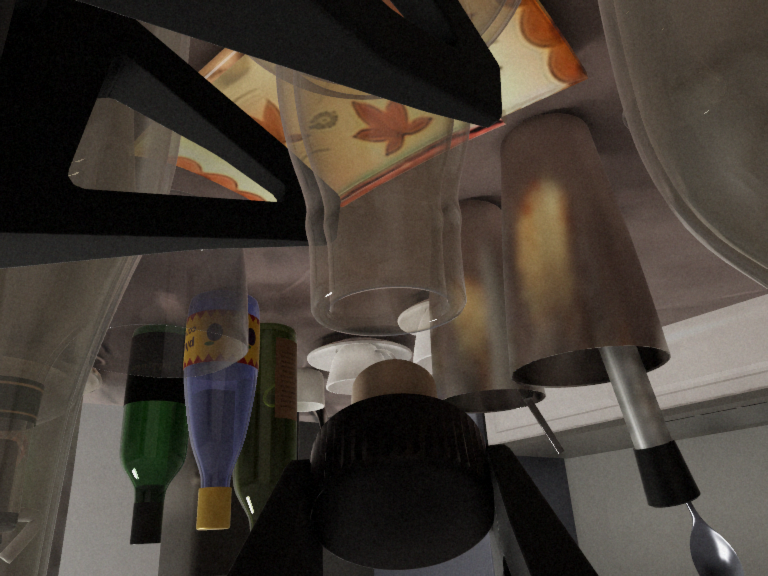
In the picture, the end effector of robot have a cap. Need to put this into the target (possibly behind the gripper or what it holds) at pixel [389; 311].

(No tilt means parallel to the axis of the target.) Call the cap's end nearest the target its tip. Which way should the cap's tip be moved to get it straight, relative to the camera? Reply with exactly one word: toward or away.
toward
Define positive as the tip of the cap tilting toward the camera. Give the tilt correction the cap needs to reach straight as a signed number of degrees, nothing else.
32
